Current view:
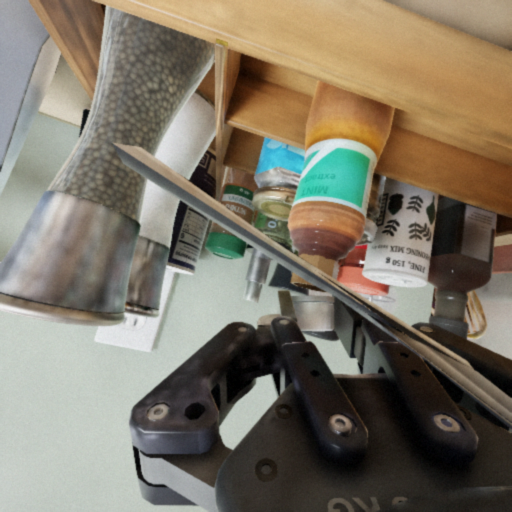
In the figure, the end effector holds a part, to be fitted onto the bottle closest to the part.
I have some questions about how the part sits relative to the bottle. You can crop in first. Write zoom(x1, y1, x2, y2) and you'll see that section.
zoom(250, 250, 350, 350)
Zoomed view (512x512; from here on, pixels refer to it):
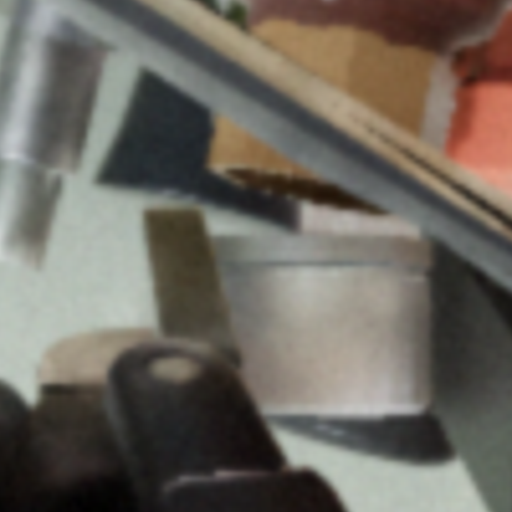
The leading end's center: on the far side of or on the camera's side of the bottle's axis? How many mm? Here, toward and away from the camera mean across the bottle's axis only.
Hard to tell from this view: somewhere between 10 mm to the far side and 30 mm to the far side. A closer look or another angle would help.
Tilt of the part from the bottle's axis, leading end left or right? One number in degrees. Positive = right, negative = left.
-13
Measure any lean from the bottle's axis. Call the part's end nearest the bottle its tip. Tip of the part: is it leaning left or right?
Left.
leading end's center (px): (302, 242)
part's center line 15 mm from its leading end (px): (307, 371)
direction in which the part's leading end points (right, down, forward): [0.01, -0.97, 0.22]
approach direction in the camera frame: [0.24, -0.95, 0.18]
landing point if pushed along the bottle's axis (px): (310, 204)
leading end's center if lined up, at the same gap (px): (307, 233)
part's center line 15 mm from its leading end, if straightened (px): (276, 367)
